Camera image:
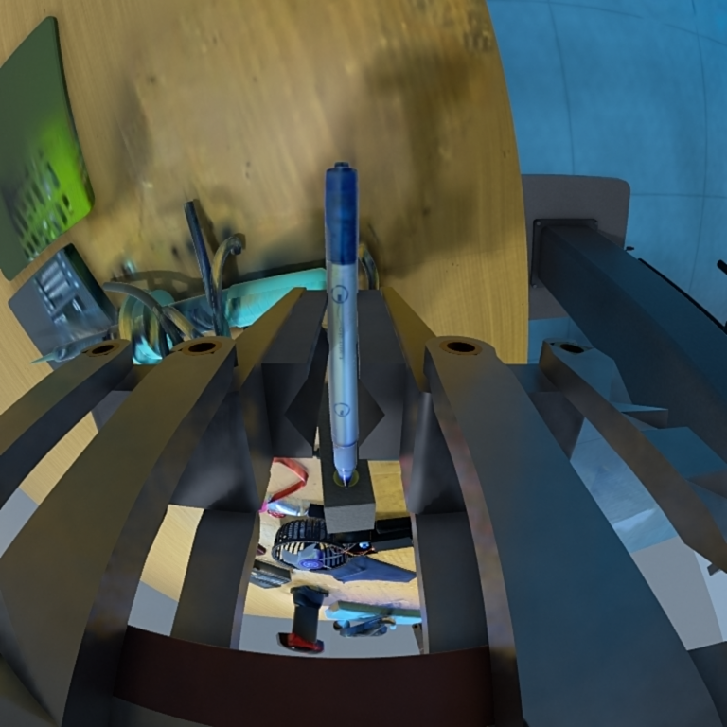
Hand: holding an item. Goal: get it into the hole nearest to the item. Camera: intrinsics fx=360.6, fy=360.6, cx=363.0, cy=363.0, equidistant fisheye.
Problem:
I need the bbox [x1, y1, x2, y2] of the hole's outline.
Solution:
[334, 467, 357, 486]
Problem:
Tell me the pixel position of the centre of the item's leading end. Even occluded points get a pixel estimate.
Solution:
[346, 488]
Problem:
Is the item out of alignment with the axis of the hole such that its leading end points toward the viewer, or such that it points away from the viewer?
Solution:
Toward
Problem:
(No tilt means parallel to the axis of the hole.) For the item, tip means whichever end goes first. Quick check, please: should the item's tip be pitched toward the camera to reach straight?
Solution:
No
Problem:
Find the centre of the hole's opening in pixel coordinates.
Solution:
[346, 476]
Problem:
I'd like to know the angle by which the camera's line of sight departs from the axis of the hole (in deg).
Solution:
34°
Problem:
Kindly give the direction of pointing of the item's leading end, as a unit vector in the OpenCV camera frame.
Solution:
[-0.01, 0.89, 0.46]
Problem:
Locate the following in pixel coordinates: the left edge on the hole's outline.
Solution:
[334, 476]
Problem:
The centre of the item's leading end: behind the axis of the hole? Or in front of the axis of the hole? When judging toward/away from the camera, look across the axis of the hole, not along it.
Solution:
In front
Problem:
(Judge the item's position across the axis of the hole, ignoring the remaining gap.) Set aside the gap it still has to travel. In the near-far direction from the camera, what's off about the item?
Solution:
It's too near the camera.
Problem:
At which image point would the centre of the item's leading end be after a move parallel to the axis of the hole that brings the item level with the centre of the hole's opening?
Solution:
[346, 488]
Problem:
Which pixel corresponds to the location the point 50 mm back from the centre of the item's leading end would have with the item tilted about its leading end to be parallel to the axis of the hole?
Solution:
[344, 407]
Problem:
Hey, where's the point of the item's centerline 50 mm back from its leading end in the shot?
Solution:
[344, 390]
